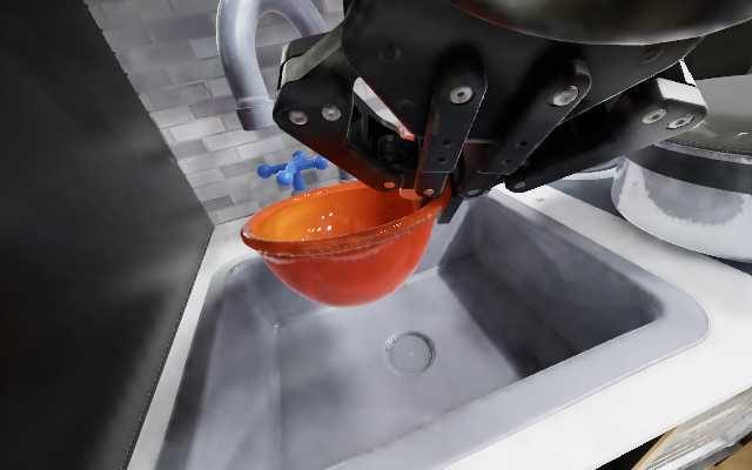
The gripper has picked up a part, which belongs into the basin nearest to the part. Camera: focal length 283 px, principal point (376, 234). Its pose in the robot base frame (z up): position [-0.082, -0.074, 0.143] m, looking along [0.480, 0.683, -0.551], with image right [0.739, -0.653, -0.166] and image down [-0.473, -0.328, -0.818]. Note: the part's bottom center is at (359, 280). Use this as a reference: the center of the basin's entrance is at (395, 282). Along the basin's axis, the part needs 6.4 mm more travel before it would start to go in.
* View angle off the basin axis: 46°
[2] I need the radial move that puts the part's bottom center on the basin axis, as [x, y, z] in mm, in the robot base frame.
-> [17.7, -13.9, 0.0]
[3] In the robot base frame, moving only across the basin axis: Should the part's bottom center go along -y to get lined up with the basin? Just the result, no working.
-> Yes
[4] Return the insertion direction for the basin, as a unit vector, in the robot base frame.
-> [0.00, 0.00, -1.00]
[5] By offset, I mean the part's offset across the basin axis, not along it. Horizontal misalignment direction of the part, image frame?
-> left
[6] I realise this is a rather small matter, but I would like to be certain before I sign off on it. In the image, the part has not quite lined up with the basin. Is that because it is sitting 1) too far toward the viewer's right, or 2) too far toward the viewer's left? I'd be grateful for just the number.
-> 2
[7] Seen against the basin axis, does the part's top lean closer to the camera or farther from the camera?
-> Farther
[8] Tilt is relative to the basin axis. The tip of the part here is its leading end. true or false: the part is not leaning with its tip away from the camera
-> true
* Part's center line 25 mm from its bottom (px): (351, 245)
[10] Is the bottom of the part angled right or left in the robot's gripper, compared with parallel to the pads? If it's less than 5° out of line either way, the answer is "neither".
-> Right
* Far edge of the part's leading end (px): (356, 260)
